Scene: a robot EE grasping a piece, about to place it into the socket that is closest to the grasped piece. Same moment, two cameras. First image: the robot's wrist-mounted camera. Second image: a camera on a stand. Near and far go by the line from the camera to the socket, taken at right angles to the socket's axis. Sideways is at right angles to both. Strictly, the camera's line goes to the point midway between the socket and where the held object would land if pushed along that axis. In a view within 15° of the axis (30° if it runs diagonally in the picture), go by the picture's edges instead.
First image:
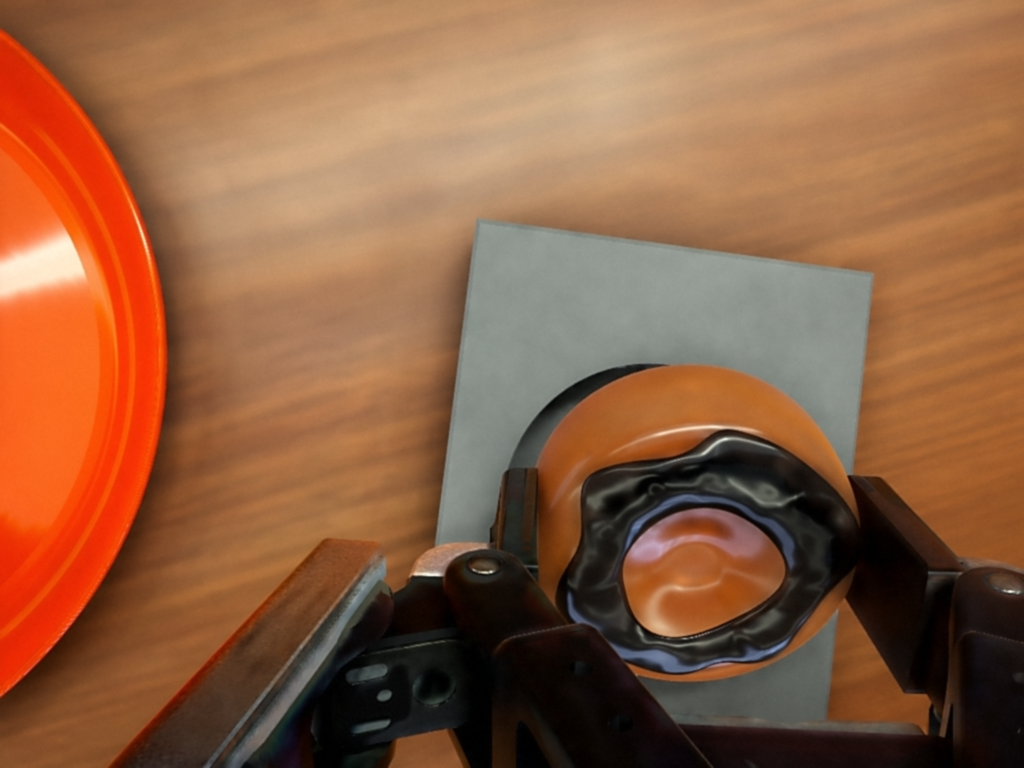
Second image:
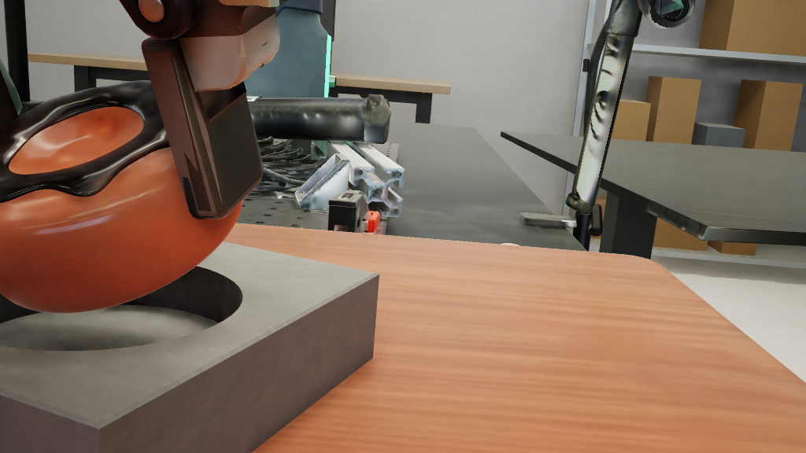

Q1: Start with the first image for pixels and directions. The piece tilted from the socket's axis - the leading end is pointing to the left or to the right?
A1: Right
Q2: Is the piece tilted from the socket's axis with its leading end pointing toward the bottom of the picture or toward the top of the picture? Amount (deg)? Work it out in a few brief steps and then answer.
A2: Leading end at (678, 491)
20 mm back along its center line: (693, 553)
If it were straight, that would be at (707, 501)
The difference has a component of 53.4 px toward the bottom of the picture
At about 5.63 px/mm, that's 53.4 / 5.63 = 9.5 mm
Its tail end leans asin(9.5 / 20) = 28° that way, so its leading end points toward the top of the picture
So: 28° up
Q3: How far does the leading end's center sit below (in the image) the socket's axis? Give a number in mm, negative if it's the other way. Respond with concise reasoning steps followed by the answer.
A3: Leading end at (678, 491), socket at (650, 512)
Gap along the axis ≈ 15.3 mm
Pushed straight in, it lands at (660, 485)
Its miss has a component of 26.7 px toward the top of the picture
Scale that way ≈ 4.6 px/mm
Offset = 26.7 / 4.6 = 5.8 mm
So: -5.8
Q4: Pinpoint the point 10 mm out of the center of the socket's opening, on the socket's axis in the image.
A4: (661, 517)
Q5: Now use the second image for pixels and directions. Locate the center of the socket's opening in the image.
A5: (100, 295)
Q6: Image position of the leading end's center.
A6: (124, 228)
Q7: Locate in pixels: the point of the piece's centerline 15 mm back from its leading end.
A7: (98, 176)
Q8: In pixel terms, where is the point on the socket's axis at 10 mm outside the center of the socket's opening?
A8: (100, 254)
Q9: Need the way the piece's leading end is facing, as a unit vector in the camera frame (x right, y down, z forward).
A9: [0.16, 0.77, 0.62]
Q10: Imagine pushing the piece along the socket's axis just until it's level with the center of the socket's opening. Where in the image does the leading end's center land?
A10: (124, 290)
